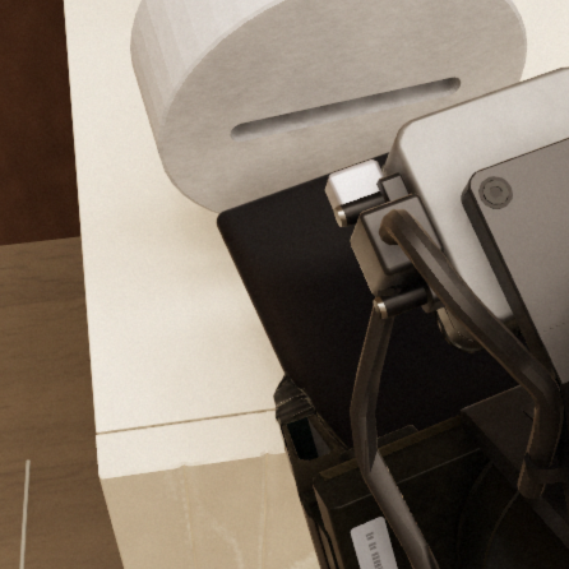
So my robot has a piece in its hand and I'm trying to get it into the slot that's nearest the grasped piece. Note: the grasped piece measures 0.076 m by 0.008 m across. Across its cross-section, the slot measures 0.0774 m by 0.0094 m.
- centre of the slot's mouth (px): [347, 109]
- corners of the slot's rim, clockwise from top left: [230, 125], [462, 75], [458, 93], [230, 144]
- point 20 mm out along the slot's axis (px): [368, 158]
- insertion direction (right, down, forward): [-0.31, -0.80, 0.51]
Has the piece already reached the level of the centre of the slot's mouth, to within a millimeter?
no
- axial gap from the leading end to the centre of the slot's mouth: 11.6 mm
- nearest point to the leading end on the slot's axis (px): [359, 137]
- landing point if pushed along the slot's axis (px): [312, 150]
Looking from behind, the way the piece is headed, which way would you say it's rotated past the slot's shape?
Counterclockwise.
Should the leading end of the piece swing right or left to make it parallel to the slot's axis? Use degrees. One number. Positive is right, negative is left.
5.8
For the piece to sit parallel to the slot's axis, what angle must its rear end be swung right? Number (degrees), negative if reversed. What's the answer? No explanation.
-5.8
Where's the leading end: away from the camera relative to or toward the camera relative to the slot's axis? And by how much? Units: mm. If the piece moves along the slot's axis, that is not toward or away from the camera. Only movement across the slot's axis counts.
away, 14.1 mm
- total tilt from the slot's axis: 5.8°
